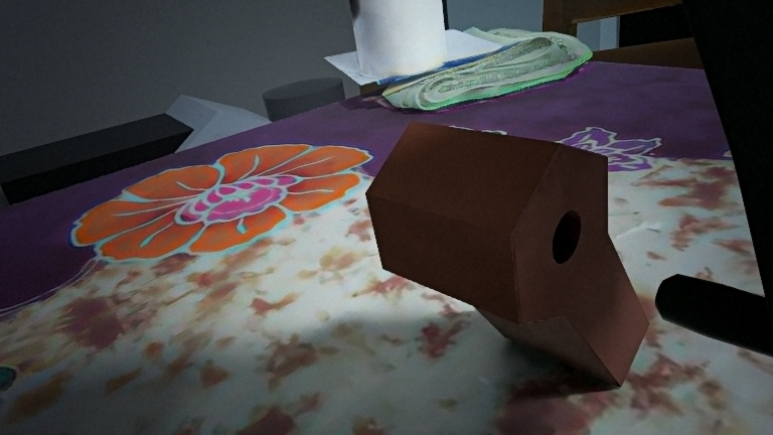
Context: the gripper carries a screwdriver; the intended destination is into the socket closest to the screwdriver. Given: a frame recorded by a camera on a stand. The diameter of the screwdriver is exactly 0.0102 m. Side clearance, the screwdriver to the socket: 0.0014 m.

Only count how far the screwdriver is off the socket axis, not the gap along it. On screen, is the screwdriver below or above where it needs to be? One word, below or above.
below
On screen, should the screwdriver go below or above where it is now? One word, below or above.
above
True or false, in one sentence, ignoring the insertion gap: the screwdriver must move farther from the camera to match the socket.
True, it must move farther from the camera.
